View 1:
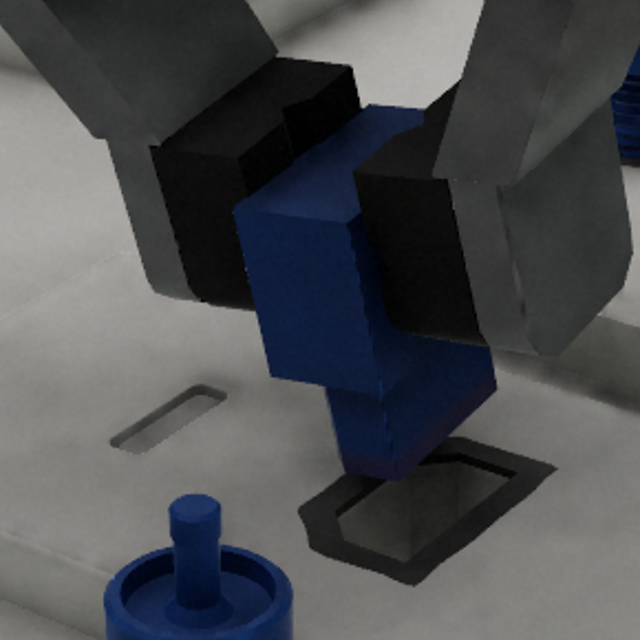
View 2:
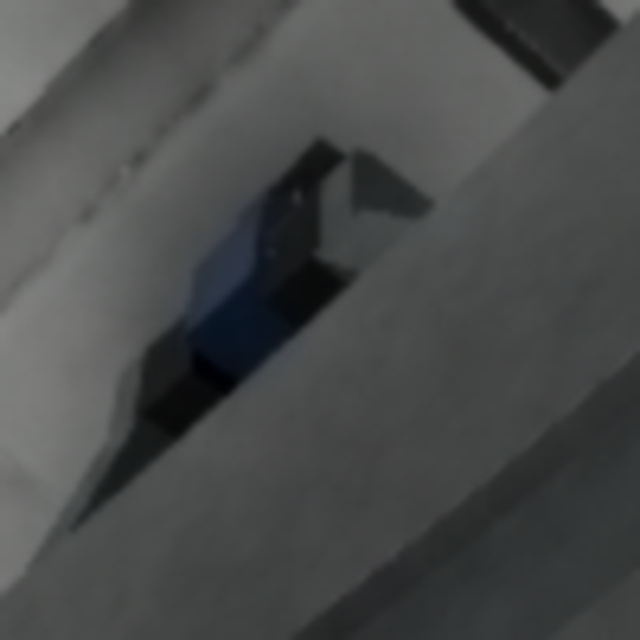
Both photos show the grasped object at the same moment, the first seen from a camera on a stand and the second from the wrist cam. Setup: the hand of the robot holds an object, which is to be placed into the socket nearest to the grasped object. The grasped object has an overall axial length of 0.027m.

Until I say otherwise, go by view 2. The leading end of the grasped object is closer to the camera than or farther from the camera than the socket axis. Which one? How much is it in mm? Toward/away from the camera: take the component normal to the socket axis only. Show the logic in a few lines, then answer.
View 2: leading end at [301, 244], socket at [350, 239]
View 1: leading end at [413, 428], socket at [416, 500]
Let g be the gap along the axis, d the offset away from view 2's camera, and s the offset to the right in view 2
s ≈ -6.2 mm
In view 2 it looks 0.3 mm out along the axis: 0.32 g + 0.94 d + 0.04 s = 0.3
In view 1 it looks 6.5 mm out along the axis: 0.85 g - 0.09 d - 0.51 s = 6.5
Solving: g = 3.9 mm, d = -0.7 mm
Final answer: 0.7 mm closer
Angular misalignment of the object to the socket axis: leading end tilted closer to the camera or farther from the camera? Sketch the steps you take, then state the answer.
Leading end at [301, 244]
20 mm back along its center line: [293, 330]
If it were straight, that would be at [298, 302]
The difference has a component of 29.6 px farther from the camera
At about 8.16 px/mm, that's 29.6 / 8.16 = 3.6 mm
Its back end leans asin(3.6 / 20) = 10° that way, so its leading end points closer to the camera
Final answer: Closer
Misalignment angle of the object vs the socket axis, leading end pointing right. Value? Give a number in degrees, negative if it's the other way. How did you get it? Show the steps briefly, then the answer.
Leading end at [301, 244]
20 mm back along its center line: [293, 330]
If it were straight, that would be at [298, 302]
The difference has a component of 5.9 px left
At about 8.95 px/mm, that's 5.9 / 8.95 = 0.7 mm
Its back end leans asin(0.7 / 20) = 2° that way, so its leading end points right
Final answer: 2
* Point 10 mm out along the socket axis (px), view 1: [417, 402]
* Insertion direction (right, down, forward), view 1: [-0.01, 0.85, 0.52]
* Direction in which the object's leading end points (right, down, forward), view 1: [0.17, 0.84, 0.51]
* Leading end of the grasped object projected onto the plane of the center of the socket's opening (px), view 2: [301, 234]
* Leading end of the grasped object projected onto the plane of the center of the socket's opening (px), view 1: [413, 465]
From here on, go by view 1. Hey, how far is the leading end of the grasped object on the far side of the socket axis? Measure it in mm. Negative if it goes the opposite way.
6.2
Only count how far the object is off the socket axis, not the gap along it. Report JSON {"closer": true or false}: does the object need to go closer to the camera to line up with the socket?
{"closer": true}
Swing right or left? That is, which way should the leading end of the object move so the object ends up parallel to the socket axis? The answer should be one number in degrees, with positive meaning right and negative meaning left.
-11
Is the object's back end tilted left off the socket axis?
Yes
